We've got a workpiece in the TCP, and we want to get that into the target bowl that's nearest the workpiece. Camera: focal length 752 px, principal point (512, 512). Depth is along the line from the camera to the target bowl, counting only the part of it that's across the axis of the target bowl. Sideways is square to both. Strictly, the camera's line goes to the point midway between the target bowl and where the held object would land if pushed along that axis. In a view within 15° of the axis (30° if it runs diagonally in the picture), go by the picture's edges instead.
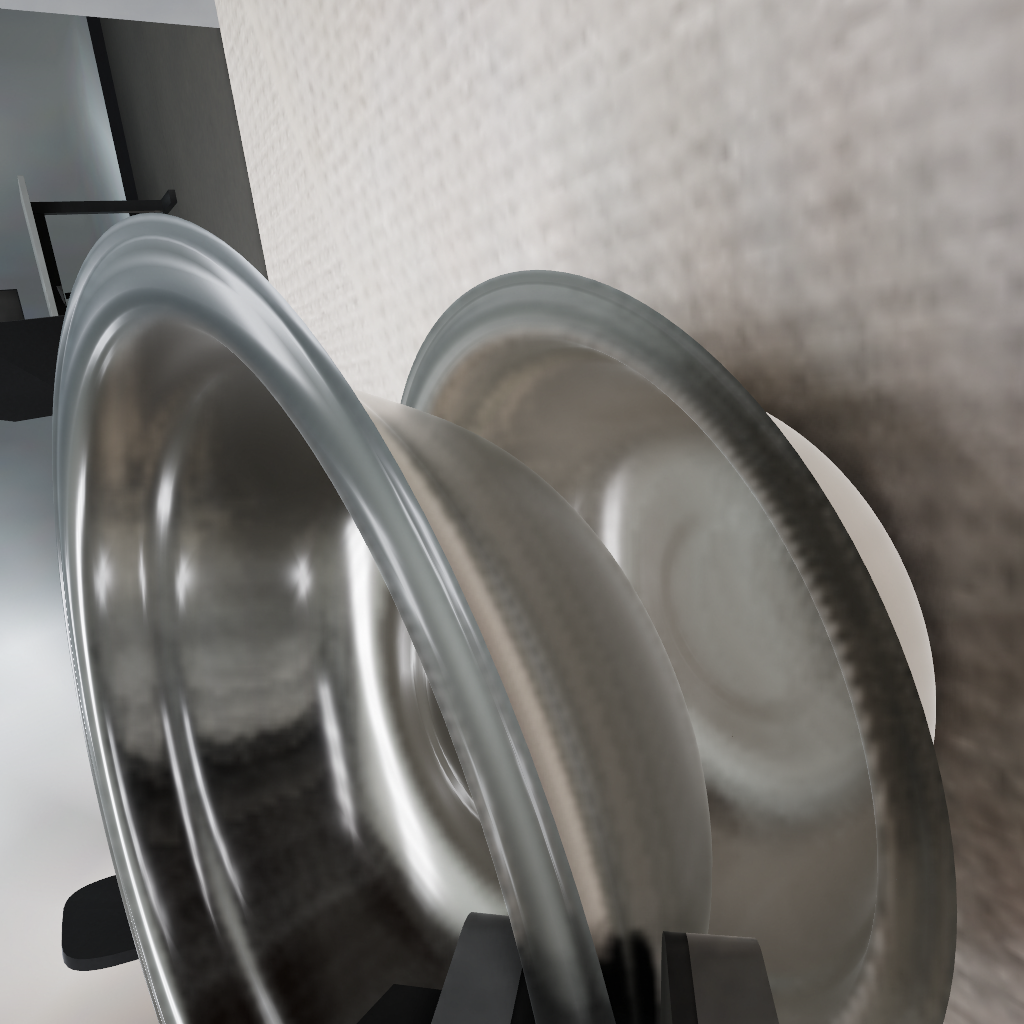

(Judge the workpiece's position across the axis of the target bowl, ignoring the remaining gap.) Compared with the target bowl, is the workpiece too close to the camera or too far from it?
Too close
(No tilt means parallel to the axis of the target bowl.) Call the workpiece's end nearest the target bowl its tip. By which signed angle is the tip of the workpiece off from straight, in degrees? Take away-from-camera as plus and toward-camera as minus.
+11.1°
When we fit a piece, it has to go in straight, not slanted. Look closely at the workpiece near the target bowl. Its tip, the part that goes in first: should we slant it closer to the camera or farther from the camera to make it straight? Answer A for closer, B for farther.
A
